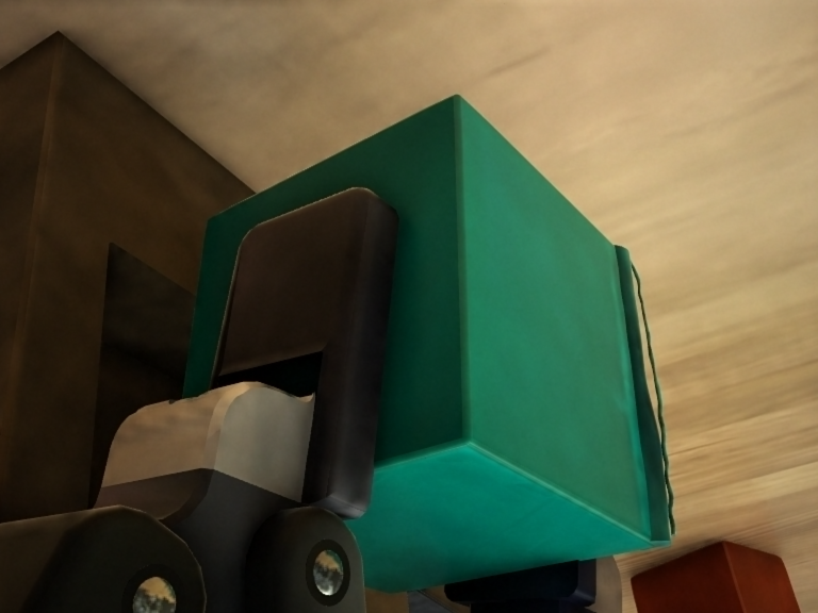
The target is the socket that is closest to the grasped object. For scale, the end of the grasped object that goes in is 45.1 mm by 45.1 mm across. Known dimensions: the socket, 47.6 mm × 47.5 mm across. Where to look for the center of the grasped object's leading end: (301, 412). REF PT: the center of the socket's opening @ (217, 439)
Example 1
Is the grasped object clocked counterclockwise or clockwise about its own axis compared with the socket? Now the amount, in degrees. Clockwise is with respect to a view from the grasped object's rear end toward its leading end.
clockwise, 1 degree
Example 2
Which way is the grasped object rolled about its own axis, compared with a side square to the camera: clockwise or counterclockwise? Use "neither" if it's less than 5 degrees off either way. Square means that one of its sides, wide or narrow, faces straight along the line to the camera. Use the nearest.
clockwise
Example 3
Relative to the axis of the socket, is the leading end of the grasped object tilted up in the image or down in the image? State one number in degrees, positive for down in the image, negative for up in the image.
-3
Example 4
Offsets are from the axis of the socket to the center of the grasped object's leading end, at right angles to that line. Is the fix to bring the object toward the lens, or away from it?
Toward the lens, 2.4 mm.
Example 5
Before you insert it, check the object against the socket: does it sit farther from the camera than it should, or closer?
Farther
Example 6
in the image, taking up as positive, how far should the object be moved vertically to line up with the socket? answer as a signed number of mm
+1.1 mm
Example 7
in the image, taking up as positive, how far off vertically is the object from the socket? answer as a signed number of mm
-1.1 mm
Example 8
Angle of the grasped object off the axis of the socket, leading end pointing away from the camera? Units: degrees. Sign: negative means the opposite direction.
9
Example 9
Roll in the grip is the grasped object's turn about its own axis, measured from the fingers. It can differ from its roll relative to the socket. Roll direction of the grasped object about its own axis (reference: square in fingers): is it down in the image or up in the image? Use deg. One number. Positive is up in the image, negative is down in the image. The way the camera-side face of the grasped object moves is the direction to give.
0
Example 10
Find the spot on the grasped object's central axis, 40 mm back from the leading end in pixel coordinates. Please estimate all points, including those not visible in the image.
(537, 336)
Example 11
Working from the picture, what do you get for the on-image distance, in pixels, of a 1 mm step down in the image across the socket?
6.6
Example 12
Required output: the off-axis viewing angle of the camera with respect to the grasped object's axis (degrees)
50 degrees
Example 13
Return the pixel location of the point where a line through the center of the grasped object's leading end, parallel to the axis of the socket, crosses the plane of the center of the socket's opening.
(228, 442)
